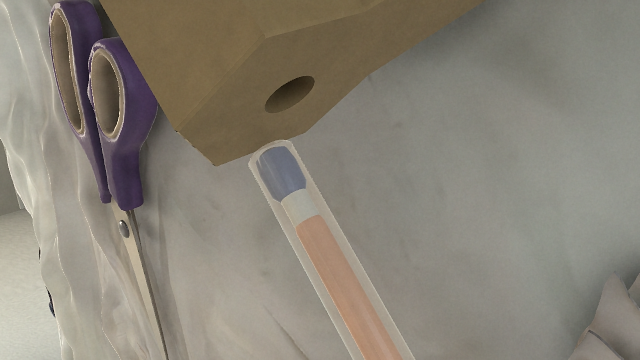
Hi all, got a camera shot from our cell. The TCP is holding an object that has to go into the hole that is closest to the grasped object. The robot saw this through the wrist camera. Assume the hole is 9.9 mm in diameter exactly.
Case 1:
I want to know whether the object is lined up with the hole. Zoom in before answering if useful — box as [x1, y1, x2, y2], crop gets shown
[60, 10, 400, 350]
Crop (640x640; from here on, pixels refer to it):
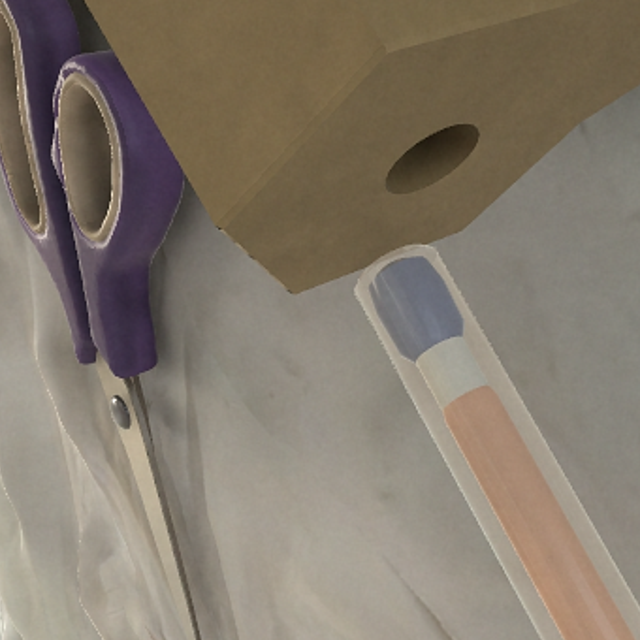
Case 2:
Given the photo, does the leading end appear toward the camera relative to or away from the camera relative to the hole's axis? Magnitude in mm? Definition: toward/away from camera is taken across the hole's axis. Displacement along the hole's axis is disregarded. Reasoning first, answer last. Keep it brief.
Leading end at (392, 265), hole at (432, 159)
Gap along the axis ≈ 8.2 mm
Pushed straight in, it lands at (344, 189)
Its miss has a component of 22.9 px toward the camera
Scale that way ≈ 4.6 px/mm
Offset = 22.9 / 4.6 = 5.0 mm
Final answer: toward, 5.0 mm
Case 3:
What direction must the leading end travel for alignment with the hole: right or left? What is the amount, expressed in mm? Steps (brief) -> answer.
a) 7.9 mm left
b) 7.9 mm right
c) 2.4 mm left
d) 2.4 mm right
Leading end at (392, 265), hole at (432, 159)
Gap along the axis ≈ 8.2 mm
Pushed straight in, it lands at (344, 189)
Its miss has a component of 89.8 px left
Scale that way ≈ 11.33 px/mm
Offset = 89.8 / 11.33 = 7.9 mm
Final answer: b
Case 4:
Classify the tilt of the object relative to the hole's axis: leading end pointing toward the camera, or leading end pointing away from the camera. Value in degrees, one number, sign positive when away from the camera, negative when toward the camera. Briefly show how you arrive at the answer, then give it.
If it were straight, the object would be seen about 70° from end-on
It's seen about 70° from end-on
Its back end leans 70 - 70 = 0°
Final answer: 0
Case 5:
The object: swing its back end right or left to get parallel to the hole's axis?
right
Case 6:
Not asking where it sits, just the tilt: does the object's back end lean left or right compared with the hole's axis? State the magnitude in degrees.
left, 3°
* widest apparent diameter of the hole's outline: 110 px
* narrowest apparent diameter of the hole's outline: 43 px
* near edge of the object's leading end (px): (381, 252)
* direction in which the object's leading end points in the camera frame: [-0.48, -0.84, 0.26]
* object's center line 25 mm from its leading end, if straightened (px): (552, 521)
